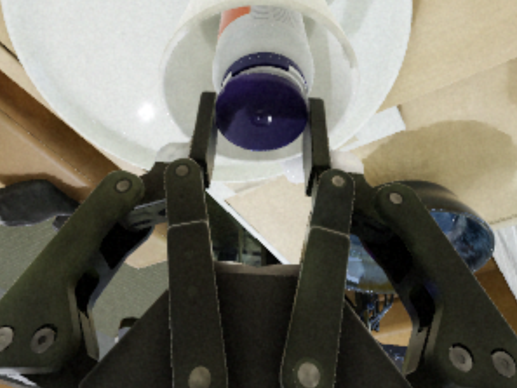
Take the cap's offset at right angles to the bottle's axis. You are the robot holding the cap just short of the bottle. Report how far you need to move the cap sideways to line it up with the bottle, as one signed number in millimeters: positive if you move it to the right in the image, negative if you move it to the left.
+1.7 mm
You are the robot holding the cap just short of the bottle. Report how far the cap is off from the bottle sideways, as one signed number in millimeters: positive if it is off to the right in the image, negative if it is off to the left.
-1.7 mm
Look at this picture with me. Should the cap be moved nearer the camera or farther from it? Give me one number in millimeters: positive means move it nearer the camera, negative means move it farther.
-1.9 mm
